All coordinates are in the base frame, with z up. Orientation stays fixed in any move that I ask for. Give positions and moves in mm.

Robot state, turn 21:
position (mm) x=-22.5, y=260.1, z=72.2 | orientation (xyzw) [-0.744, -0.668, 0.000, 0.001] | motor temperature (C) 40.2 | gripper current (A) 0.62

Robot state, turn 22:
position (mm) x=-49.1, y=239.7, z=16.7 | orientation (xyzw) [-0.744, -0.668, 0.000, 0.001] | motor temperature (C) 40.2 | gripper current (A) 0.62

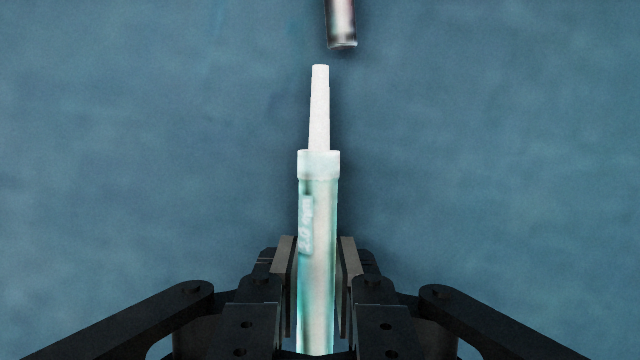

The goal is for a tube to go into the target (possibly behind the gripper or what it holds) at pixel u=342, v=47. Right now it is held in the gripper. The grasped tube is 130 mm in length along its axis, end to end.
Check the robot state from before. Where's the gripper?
x=-49.1, y=239.7, z=16.7
